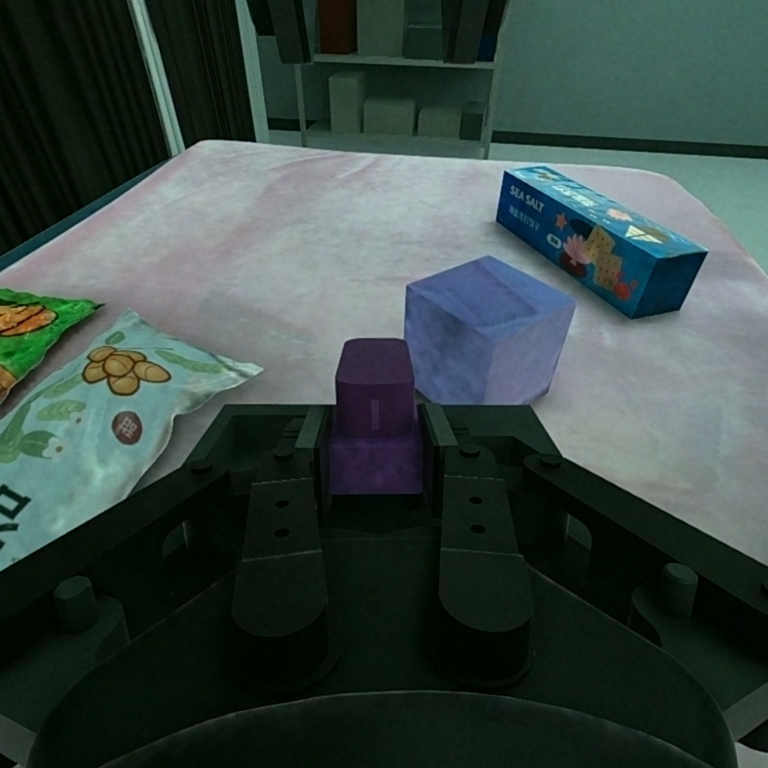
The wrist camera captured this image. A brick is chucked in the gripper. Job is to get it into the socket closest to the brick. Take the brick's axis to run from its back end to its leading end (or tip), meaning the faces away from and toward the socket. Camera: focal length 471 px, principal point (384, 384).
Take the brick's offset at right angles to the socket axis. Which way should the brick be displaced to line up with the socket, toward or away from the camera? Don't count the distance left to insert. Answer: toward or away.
away
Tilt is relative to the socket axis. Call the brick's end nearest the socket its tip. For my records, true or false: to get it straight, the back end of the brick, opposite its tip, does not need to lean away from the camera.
True
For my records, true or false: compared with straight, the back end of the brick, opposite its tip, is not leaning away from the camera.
False
